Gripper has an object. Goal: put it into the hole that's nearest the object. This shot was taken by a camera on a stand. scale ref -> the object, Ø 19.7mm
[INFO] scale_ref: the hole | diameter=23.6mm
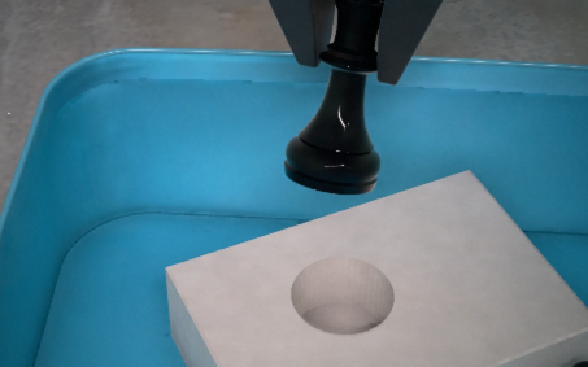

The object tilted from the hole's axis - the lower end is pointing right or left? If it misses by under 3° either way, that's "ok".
Left

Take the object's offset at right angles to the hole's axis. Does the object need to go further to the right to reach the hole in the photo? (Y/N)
Y

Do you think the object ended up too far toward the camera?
Yes

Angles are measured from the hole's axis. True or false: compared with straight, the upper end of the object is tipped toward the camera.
False

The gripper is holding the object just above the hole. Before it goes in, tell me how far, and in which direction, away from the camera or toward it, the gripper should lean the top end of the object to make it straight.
25.8 degrees, toward the camera

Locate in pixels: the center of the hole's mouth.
(342, 294)

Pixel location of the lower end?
(329, 179)

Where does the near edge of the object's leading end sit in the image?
(330, 194)

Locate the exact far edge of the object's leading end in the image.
(327, 166)

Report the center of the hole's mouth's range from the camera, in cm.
26.6 cm

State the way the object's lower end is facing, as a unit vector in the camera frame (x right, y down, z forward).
[-0.16, 0.93, 0.32]

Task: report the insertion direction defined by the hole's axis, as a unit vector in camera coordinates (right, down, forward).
[-0.02, 0.71, 0.70]

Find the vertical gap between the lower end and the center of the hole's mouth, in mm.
37 mm

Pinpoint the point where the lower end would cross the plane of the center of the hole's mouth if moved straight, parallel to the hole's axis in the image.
(322, 298)
